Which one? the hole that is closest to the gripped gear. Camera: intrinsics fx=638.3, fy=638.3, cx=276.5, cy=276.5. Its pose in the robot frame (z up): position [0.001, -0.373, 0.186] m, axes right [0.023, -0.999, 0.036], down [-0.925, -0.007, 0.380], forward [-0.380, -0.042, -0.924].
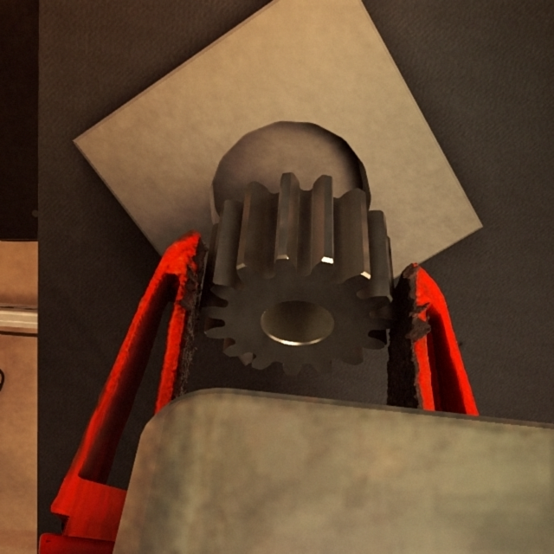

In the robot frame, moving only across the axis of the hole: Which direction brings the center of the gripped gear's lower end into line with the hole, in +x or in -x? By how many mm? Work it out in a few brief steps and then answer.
Move right ≈ -0.6 mm, along [0.23, -0.97, 0.00]
Move away from the camera ≈ 0.5 mm, along [-0.97, -0.23, 0.00]
x: -0.6 × 0.23 + 0.5 × -0.97 = -0.6 mm
So: -x, 0.6 mm

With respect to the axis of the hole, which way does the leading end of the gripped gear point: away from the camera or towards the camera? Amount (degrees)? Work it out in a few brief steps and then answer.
Leading end at (300, 239)
20 mm back along its center line: (297, 304)
If it were straight, that would be at (307, 270)
The difference has a component of 35.9 px away from the camera
At about 4.23 px/mm, that's 35.9 / 4.23 = 8.5 mm
Its tail end leans asin(8.5 / 20) = 25° that way, so its leading end points towards the camera
So: Towards, 25 degrees

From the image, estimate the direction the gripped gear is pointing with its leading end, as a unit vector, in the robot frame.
[0.45, -0.07, -0.89]

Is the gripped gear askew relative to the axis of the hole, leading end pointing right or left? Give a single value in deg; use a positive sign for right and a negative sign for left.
10

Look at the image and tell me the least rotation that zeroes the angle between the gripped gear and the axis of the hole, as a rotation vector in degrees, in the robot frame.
[4, 27, 0]
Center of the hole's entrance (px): (290, 202)
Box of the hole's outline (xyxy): [210, 121, 370, 277]
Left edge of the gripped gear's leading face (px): (215, 246)
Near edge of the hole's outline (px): (273, 122)
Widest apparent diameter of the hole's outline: 161 px
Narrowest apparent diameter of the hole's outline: 154 px
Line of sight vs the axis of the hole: 16 degrees
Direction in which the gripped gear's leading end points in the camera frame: [0.05, -0.76, 0.65]
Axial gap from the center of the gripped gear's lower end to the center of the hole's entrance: 34.6 mm
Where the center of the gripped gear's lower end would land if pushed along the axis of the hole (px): (292, 200)
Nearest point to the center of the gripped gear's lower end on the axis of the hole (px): (298, 241)
